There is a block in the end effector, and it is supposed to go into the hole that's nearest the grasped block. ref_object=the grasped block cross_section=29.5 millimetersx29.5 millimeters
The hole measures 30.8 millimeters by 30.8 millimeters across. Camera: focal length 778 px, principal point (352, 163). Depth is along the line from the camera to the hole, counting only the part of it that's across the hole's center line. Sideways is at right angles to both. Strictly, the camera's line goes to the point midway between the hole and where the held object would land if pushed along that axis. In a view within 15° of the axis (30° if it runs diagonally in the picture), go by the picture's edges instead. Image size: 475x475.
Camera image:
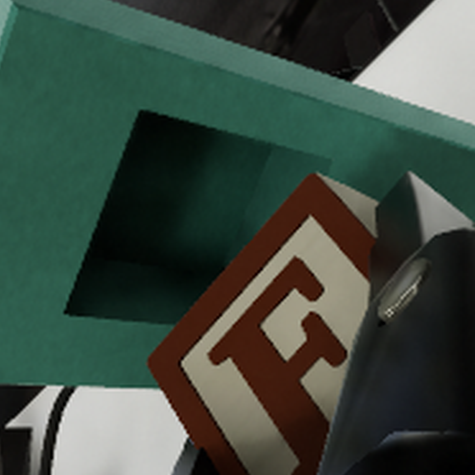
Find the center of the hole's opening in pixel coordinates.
(205, 233)

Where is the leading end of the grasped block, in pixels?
(296, 284)

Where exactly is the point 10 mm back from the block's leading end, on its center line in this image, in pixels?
(342, 342)

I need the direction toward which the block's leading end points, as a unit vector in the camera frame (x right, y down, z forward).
[-0.59, -0.62, 0.52]

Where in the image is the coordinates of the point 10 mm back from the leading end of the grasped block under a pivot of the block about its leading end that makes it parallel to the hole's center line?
(333, 329)

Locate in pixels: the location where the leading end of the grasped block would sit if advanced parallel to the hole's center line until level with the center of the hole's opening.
(242, 216)

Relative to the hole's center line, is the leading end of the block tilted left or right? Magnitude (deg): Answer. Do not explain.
Left, 0.4 degrees

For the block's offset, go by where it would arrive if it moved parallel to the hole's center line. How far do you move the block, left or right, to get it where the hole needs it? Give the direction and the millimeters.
6 mm left

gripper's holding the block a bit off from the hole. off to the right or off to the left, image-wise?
to the right

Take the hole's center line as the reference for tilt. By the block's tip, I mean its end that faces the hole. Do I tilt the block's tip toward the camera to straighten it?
No.

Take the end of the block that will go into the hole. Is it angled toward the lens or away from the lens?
Toward the lens

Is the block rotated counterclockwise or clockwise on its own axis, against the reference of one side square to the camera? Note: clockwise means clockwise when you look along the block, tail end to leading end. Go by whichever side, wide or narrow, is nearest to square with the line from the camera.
Counterclockwise

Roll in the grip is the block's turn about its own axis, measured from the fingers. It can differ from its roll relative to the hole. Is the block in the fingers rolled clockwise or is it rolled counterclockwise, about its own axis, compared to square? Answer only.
Clockwise

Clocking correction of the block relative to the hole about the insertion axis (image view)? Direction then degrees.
CCW 14.9 deg

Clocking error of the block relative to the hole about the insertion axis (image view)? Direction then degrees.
CW 14.9 deg

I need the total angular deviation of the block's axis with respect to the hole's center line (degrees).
20.4 degrees
